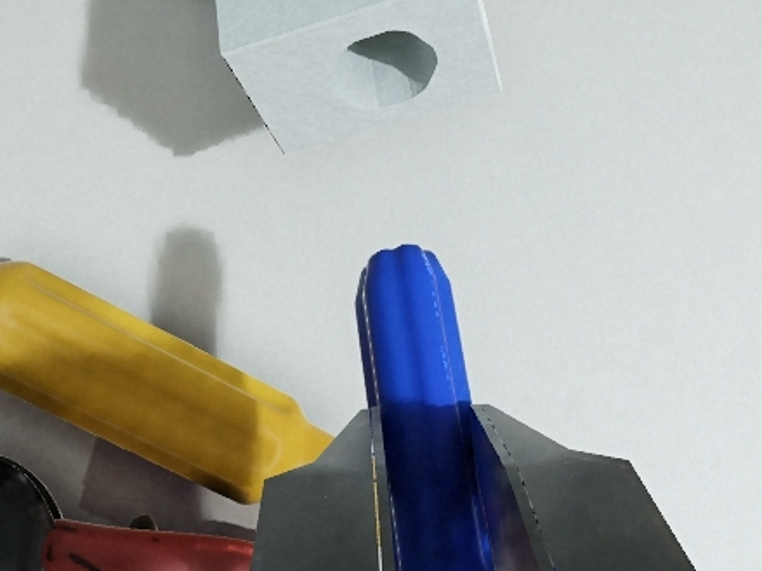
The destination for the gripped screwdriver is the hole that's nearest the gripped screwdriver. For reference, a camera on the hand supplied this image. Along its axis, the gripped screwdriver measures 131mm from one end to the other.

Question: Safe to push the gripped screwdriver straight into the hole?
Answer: Not yet. Shift the gripped screwdriver 2 mm right and 2 mm to the near side. Then slide it straight in.

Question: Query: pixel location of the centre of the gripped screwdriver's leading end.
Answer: [397, 258]

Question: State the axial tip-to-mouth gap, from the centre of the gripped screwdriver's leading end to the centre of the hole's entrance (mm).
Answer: 33 mm

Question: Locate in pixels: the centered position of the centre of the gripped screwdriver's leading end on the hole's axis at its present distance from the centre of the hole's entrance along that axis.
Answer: [412, 248]

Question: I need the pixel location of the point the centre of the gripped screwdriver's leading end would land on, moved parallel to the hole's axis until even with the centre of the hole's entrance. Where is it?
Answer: [369, 83]
